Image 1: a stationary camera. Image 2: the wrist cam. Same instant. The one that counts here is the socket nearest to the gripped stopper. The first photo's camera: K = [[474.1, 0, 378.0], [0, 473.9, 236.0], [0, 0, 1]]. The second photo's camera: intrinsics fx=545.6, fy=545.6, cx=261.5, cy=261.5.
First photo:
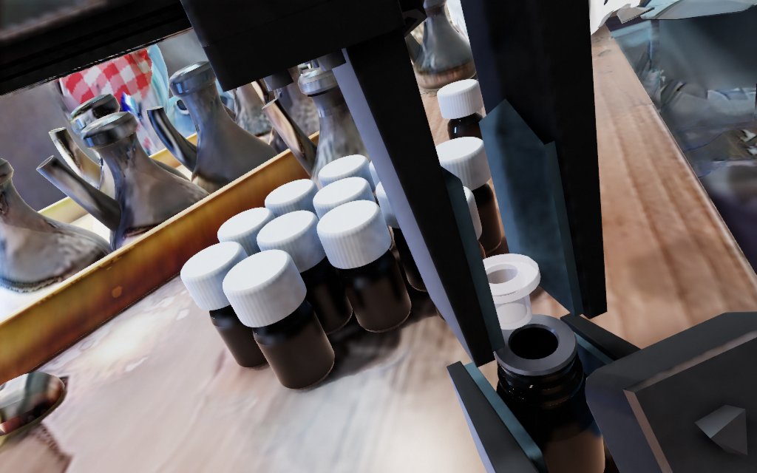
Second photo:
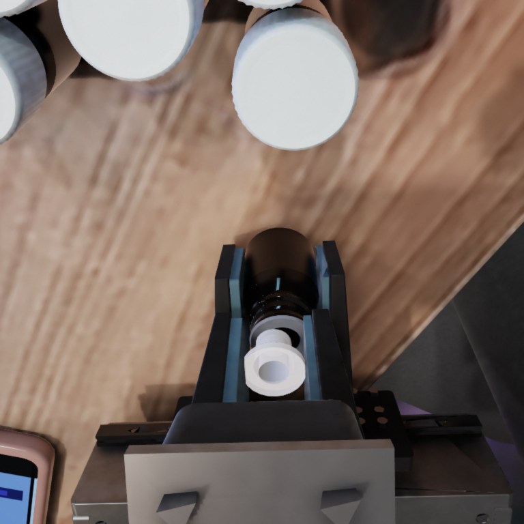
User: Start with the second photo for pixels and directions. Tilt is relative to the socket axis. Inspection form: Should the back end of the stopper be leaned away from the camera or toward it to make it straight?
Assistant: The back end should be leaned 5° away from the camera.
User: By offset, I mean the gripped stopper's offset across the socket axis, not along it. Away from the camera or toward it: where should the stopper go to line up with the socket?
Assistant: Away from it
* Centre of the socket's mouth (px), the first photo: (533, 341)
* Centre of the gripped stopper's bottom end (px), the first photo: (511, 316)
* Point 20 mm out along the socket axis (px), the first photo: (519, 273)
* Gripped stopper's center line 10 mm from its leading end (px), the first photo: (502, 281)
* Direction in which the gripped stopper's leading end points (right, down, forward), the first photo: [0.31, 0.86, 0.40]
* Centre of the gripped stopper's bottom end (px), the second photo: (273, 342)
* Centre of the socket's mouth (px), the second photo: (281, 342)
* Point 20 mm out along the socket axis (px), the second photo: (283, 394)
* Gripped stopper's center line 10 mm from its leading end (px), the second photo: (273, 366)
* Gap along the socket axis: 0.53 cm
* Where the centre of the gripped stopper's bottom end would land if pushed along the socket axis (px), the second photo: (273, 330)
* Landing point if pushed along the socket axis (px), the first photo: (514, 332)
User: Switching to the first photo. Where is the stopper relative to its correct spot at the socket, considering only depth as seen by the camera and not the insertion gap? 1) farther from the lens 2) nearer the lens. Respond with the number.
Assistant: 1
